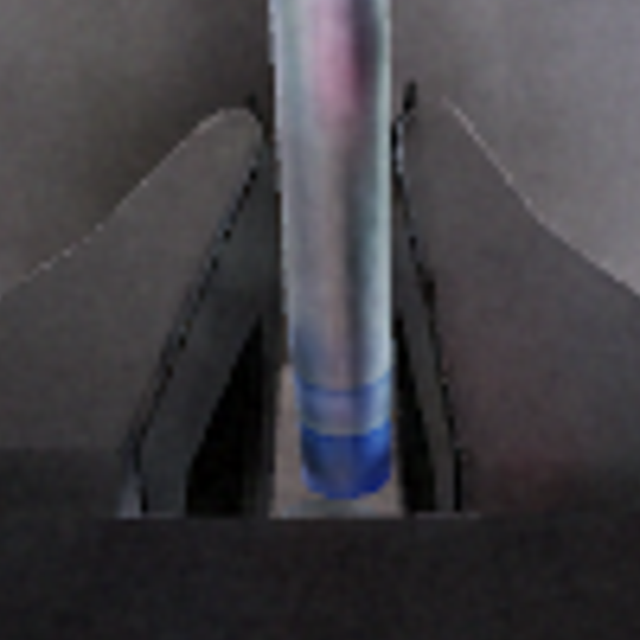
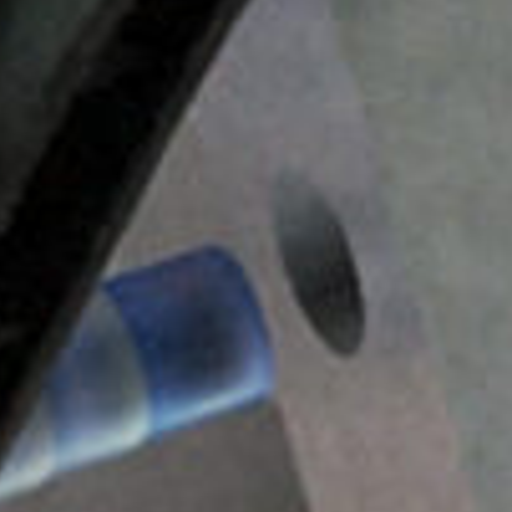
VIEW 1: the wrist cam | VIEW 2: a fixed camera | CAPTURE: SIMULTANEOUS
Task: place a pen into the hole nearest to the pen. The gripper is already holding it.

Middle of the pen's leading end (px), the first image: (346, 476)
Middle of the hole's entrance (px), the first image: (327, 529)
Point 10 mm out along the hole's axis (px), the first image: (323, 429)
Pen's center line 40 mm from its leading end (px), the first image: (330, 42)
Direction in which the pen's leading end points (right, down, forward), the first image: [0.00, 0.80, 0.60]
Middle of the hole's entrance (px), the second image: (317, 260)
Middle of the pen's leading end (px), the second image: (246, 320)
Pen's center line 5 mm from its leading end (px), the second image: (148, 352)
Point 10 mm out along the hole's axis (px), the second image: (120, 331)
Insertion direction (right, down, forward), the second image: [0.89, -0.30, 0.35]
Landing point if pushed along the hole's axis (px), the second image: (305, 298)
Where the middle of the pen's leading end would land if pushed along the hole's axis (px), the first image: (347, 506)
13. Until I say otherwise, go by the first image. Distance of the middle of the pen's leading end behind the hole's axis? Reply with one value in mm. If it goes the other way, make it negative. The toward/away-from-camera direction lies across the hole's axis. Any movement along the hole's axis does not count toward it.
3.1
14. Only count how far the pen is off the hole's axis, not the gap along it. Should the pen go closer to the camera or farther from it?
Closer
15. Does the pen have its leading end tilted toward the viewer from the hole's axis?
No
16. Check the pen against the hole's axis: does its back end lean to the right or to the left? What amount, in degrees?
Left, 0.1°
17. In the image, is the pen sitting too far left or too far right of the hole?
Right
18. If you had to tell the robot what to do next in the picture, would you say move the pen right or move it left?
I'd say move it left.
